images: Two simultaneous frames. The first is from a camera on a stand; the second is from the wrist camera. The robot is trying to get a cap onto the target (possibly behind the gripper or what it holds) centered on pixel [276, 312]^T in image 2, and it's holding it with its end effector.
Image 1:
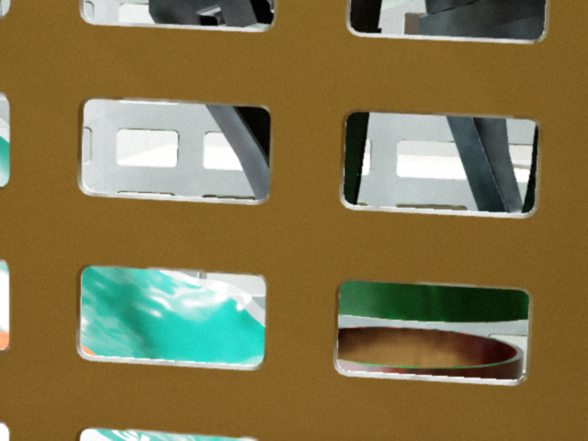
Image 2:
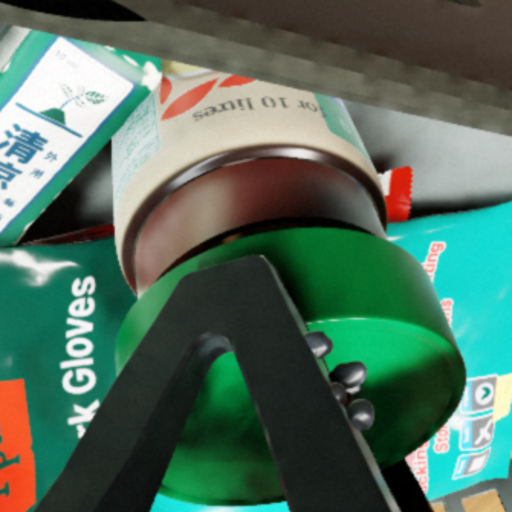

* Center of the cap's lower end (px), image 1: [419, 303]
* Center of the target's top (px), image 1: [405, 345]
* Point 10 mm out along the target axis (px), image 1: [407, 306]
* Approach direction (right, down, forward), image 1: [-0.04, 0.99, 0.10]
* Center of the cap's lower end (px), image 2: [284, 341]
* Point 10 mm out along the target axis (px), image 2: [286, 348]
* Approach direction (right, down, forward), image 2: [-0.27, -0.71, 0.65]
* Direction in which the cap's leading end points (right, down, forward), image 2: [-0.25, -0.71, 0.66]
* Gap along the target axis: 11 mm
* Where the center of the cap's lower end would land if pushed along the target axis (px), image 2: [274, 303]
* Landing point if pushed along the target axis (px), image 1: [417, 345]
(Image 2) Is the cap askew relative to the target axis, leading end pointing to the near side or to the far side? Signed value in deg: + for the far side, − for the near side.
0
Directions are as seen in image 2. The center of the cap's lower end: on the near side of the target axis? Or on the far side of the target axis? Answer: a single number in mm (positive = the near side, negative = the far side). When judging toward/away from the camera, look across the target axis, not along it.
3
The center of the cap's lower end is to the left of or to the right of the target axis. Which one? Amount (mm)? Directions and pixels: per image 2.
0 mm
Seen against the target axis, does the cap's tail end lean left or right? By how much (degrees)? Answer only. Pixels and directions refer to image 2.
Left, 1 degree
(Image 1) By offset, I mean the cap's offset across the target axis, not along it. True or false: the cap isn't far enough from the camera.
False
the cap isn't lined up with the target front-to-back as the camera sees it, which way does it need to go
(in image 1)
forward, toward the camera
